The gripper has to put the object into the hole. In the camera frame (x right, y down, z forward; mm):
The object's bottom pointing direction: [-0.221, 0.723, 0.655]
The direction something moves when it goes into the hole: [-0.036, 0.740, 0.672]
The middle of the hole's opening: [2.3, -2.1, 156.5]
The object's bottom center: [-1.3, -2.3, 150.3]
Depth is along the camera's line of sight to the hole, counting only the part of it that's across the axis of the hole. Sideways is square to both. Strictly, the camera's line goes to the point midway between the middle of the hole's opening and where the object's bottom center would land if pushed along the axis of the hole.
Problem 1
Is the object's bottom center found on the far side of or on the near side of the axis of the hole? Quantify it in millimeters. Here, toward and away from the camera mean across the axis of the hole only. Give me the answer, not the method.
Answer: 4.6 mm to the near side

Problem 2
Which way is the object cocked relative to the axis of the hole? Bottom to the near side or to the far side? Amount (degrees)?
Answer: 0°

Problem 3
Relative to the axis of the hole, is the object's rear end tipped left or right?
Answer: Right
